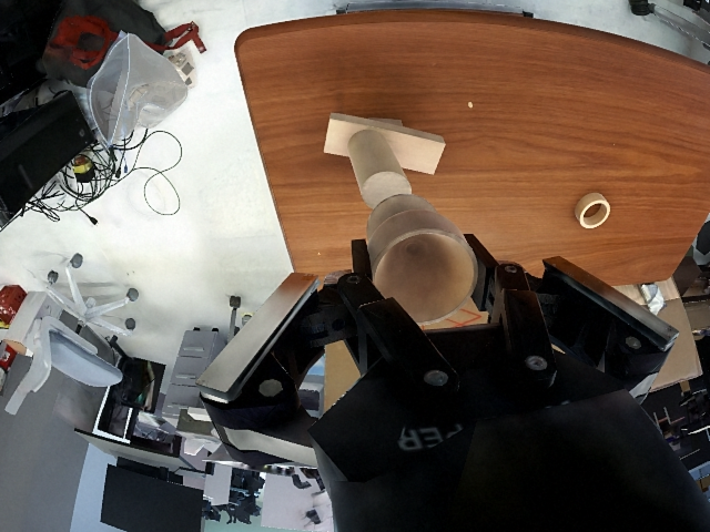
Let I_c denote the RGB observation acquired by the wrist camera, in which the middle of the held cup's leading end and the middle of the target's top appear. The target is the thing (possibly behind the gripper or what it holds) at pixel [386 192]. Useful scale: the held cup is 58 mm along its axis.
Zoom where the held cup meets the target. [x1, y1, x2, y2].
[310, 160, 550, 400]
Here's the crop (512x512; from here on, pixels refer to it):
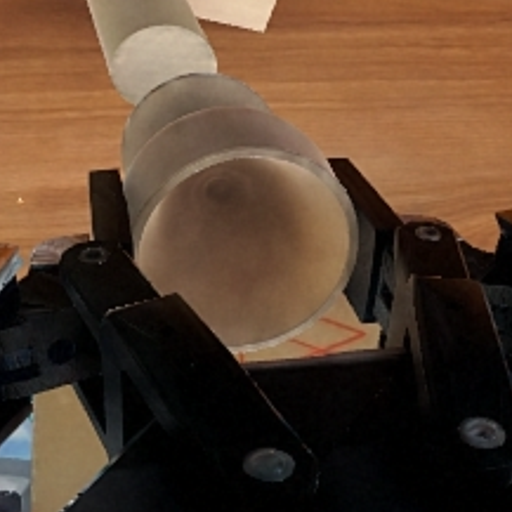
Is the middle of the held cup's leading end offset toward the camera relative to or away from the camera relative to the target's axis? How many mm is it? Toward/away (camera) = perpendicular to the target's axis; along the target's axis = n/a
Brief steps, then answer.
Leading end at (199, 146), target at (163, 70)
Gap along the axis ≈ 34.1 mm
Pushed straight on, it lands at (189, 71)
Its miss has a component of 3.7 px away from the camera
Scale that way ≈ 2.78 px/mm
Offset = 3.7 / 2.78 = 1.3 mm
=> away, 1.3 mm
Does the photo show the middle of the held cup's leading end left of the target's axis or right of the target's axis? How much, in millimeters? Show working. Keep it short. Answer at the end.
Leading end at (199, 146), target at (163, 70)
Gap along the axis ≈ 34.1 mm
Pushed straight on, it lands at (189, 71)
Its miss has a component of 25.4 px right
Scale that way ≈ 3.4 px/mm
Offset = 25.4 / 3.4 = 7.5 mm
=> right, 7.5 mm
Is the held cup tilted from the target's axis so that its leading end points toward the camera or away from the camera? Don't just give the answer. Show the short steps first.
Leading end at (199, 146)
50 mm back along its center line: (238, 239)
If it were straight, that would be at (218, 299)
The difference has a component of 47.5 px toward the camera
At about 3.07 px/mm, that's 47.5 / 3.07 = 15.5 mm
Its rear end leans asin(15.5 / 50) = 18° that way, so its leading end points away from the camera
=> away
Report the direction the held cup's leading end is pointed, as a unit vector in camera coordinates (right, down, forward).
[-0.03, -0.47, 0.88]
